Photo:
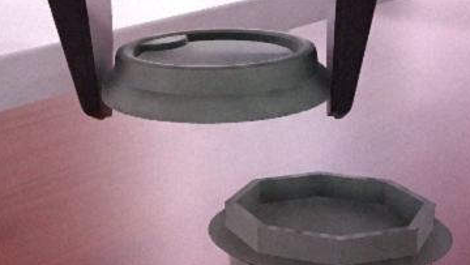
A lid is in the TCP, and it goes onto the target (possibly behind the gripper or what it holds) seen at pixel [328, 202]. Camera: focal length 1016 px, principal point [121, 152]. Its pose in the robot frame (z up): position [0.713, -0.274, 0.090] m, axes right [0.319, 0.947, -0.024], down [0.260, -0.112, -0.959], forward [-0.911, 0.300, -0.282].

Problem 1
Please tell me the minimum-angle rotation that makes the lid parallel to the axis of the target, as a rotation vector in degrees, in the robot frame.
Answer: [-2, -1, 0]
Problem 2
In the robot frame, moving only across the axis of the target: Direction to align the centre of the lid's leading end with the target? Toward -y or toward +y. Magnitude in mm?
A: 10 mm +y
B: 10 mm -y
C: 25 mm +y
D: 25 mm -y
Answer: A
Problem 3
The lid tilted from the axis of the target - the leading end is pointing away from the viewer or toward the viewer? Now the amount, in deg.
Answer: Away, 1 degree
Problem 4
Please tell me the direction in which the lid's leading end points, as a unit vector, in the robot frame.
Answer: [-0.01, 0.03, -1.00]
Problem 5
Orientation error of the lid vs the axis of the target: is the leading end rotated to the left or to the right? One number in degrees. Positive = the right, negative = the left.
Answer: 1
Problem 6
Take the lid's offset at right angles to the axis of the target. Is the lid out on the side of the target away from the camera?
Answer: Yes
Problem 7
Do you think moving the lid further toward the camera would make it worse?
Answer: No
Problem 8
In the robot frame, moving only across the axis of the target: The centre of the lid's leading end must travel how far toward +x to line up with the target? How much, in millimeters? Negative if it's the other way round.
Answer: 18
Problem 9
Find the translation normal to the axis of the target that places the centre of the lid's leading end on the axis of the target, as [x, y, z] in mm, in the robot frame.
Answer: [18.0, 10.3, 0.0]
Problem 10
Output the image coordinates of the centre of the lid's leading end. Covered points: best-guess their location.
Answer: [215, 92]
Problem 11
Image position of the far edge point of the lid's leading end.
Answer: [221, 66]
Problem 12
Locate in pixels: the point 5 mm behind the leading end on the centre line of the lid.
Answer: [215, 61]
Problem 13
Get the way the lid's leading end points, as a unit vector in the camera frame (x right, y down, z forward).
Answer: [0.05, 0.95, 0.30]
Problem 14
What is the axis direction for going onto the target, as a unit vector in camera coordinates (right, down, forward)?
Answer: [0.02, 0.96, 0.28]
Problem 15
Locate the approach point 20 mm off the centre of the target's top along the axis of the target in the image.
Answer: [333, 69]
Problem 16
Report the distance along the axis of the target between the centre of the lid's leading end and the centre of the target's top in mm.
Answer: 14 mm
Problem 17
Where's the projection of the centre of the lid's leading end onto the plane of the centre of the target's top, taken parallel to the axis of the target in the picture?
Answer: [215, 176]
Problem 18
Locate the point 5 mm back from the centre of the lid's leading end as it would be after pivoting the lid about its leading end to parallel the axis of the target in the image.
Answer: [215, 60]
